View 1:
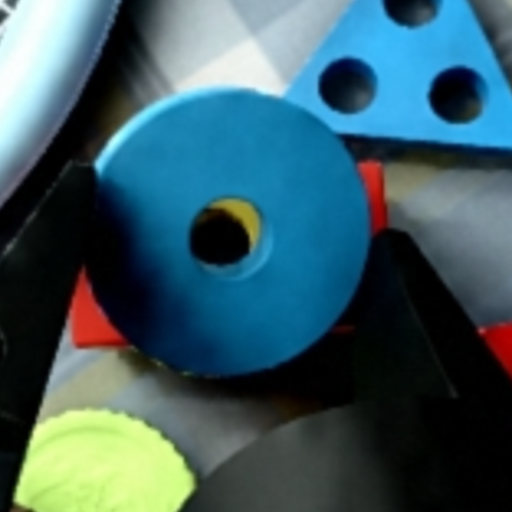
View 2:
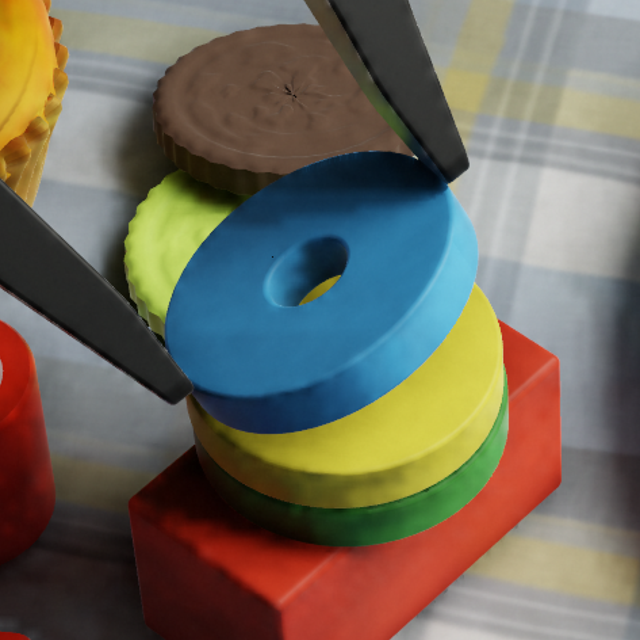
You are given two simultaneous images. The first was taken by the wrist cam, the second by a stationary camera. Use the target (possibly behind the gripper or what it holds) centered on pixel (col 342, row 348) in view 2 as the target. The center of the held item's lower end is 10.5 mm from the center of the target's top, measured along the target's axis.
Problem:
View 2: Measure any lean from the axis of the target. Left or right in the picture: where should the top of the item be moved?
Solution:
Right
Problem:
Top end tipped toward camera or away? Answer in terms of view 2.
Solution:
away
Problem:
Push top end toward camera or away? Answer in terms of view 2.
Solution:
toward
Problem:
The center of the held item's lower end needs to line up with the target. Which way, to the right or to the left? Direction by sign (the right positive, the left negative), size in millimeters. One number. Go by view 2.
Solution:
+0.7
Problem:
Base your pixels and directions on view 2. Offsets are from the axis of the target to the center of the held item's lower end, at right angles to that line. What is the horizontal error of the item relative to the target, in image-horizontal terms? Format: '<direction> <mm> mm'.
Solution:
left 0.7 mm
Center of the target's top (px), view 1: x=215, y=244
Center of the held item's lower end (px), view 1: x=221, y=228
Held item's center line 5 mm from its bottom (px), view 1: x=227, y=235
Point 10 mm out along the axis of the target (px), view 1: x=209, y=236
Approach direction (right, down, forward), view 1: [0.10, 0.10, 0.99]
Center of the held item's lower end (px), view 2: x=333, y=309
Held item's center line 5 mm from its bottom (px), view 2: x=316, y=285
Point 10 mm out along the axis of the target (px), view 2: x=338, y=299
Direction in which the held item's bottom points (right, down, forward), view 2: [0.46, 0.65, 0.60]
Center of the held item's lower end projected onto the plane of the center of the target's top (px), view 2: x=337, y=360
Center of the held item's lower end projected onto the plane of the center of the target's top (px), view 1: x=226, y=236
